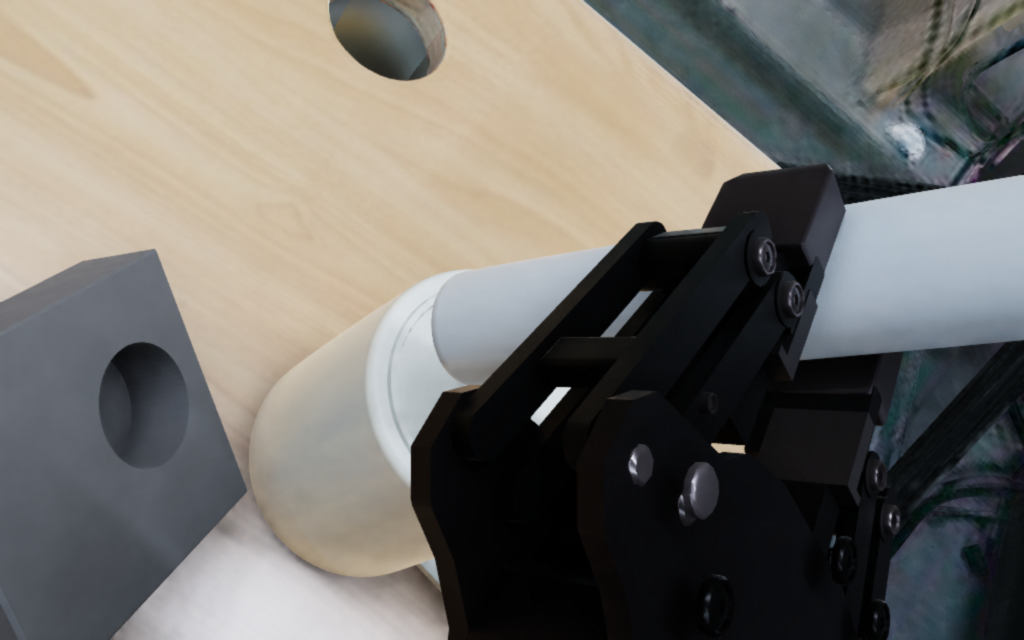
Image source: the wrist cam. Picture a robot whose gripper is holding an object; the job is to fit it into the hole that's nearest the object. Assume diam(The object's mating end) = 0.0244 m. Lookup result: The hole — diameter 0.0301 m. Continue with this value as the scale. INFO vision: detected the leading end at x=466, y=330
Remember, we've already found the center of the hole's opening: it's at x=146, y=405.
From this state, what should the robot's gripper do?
Tilt the object's back end 17° further from the camera, pivoting on its leading end. Shift the object 8.8 mm toward the bottom of the picture. Then guide it straight in.
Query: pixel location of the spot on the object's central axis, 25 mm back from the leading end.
x=566, y=317
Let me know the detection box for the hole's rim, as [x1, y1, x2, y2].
[98, 342, 188, 469]
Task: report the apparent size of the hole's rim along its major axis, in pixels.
127
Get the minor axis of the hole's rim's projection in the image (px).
89
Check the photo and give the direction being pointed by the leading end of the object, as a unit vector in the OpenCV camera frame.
[-0.80, 0.11, 0.59]
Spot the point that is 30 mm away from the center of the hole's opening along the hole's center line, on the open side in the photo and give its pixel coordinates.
x=253, y=394
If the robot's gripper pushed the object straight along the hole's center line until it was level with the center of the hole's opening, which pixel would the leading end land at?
x=143, y=368
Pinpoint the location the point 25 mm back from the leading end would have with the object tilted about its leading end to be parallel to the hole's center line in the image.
x=581, y=316
